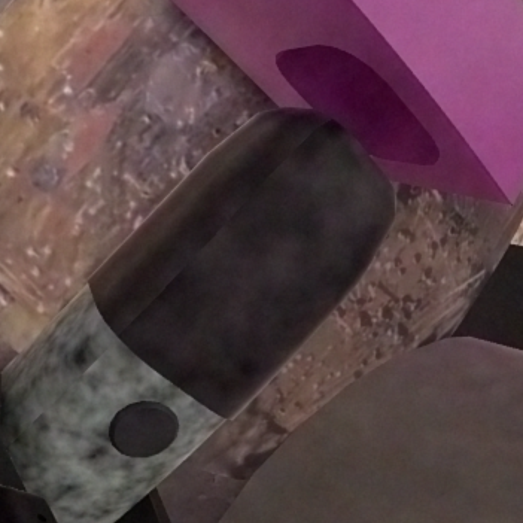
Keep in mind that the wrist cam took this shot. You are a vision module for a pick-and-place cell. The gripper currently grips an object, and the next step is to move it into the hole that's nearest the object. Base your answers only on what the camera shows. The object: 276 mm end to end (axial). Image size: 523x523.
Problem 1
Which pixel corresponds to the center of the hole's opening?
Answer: (354, 108)
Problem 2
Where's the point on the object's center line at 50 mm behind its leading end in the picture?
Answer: (235, 266)
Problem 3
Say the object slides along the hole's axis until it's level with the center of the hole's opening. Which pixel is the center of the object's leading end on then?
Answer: (369, 107)
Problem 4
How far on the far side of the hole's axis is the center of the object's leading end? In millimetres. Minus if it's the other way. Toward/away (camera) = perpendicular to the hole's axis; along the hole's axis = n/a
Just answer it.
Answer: -9.1
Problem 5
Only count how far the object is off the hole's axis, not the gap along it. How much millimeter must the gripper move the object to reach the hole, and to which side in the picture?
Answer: 4.0 mm to the left
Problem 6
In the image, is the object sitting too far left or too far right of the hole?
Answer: Right
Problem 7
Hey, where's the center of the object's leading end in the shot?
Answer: (336, 152)
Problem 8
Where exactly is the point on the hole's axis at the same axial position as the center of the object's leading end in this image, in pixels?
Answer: (322, 151)
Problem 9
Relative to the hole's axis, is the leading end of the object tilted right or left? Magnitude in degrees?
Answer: Right, 4°
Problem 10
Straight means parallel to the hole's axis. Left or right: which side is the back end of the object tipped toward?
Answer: Left
